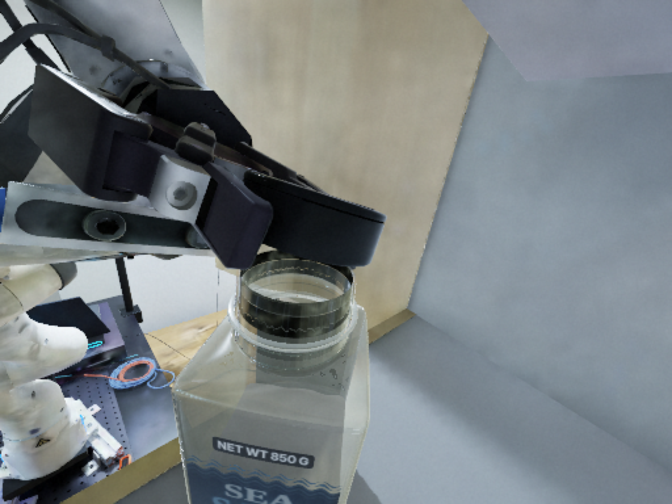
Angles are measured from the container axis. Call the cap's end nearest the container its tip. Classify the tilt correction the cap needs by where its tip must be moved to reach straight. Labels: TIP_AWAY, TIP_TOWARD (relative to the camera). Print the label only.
TIP_AWAY
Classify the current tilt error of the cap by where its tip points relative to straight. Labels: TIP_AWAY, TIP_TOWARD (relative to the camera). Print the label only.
TIP_TOWARD
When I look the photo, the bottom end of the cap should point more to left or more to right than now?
right
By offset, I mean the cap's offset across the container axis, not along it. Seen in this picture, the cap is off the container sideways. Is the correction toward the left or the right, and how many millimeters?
Toward the left, 1.4 mm
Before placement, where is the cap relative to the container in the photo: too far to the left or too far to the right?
It's too far to the right.
